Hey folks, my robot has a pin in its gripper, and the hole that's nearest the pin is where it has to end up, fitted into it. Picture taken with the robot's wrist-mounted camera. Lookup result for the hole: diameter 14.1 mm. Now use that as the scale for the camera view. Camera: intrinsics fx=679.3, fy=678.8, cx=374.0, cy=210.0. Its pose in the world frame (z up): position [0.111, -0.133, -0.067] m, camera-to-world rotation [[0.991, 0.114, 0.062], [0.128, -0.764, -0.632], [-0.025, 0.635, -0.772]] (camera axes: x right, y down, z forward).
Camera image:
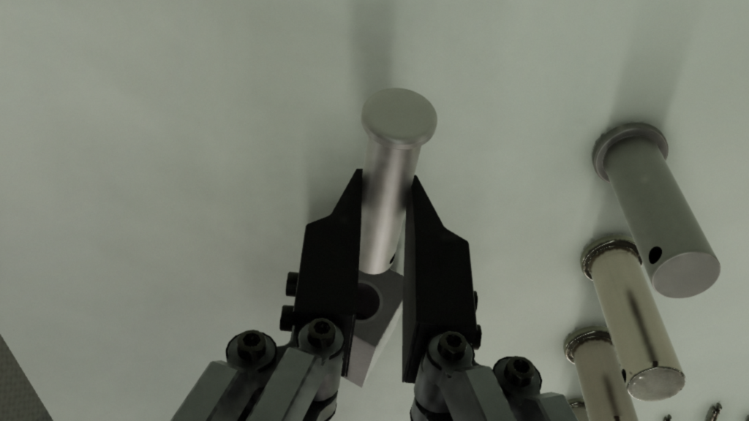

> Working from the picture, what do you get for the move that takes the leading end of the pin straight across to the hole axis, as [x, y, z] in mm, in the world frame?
[-0.5, -0.2, 0.5]
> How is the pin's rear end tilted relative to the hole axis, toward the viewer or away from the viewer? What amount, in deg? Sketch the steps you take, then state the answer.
Leading end at [372, 256]
50 mm back along its center line: [392, 150]
If it were straight, that would be at [394, 167]
The difference has a component of 17.2 px away from the viewer
At about 3.27 px/mm, that's 17.2 / 3.27 = 5.3 mm
Its rear end leans asin(5.3 / 50) = 6° that way, so its leading end points toward the viewer
Final answer: 6 degrees away
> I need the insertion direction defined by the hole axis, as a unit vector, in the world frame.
[0.00, -0.94, -0.35]
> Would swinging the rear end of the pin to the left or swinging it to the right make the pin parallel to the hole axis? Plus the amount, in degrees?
2 degrees right
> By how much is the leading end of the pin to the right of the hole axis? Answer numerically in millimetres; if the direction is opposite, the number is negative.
+0.4
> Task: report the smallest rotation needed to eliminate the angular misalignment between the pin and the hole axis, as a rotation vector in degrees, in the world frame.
[6, 0, -1]
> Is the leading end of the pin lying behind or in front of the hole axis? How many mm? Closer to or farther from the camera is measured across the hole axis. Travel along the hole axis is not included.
0.6 mm behind
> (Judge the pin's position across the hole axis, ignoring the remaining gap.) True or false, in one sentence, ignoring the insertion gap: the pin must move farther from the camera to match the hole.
False, it must not move farther from the camera.
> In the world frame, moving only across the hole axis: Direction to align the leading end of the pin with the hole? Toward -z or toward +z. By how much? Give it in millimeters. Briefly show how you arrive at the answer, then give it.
Move to the right ≈ -0.4 mm, along [0.99, -0.05, 0.14]
Move away from the viewer ≈ -0.6 mm, along [0.15, 0.34, -0.93]
z: -0.4 × 0.14 + -0.6 × -0.93 = 0.5 mm
Final answer: 0.5 mm +z
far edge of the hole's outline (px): [364, 283]
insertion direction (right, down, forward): [-0.11, 0.50, 0.86]
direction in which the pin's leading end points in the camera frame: [-0.11, 0.59, 0.80]
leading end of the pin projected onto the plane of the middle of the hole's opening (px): [361, 299]
